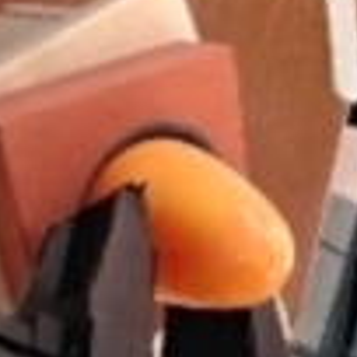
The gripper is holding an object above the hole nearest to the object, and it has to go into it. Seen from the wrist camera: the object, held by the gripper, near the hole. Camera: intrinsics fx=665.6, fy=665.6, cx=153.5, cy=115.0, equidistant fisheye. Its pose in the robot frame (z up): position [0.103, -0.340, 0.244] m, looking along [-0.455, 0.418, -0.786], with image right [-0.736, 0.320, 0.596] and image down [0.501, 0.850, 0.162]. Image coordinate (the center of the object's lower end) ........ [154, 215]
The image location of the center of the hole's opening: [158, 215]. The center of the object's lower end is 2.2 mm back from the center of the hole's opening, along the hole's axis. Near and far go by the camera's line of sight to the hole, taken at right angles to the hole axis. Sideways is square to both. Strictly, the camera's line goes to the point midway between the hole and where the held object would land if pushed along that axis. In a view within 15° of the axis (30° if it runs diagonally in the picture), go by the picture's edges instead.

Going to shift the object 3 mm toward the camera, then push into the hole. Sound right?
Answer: No. That move goes the wrong way. Tilt the object's back end 9 deg away from the camera, pivoting on its leading end. Move the object 3 mm away from the camera. Then slide it straight in.
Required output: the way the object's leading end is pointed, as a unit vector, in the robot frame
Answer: [-0.08, 0.13, -0.99]
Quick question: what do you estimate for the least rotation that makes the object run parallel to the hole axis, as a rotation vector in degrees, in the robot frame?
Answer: [-8, -5, 0]
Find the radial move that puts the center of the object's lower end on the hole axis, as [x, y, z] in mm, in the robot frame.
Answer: [-2.0, 2.4, 0.0]
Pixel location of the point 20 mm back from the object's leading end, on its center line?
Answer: [200, 235]
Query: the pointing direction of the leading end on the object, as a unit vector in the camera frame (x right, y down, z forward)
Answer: [-0.49, -0.09, 0.87]
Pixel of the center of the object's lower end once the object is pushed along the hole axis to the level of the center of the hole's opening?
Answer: [148, 212]
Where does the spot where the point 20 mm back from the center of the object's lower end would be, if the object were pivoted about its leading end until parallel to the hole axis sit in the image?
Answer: [210, 240]
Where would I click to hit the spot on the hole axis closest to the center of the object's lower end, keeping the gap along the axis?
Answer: [163, 218]
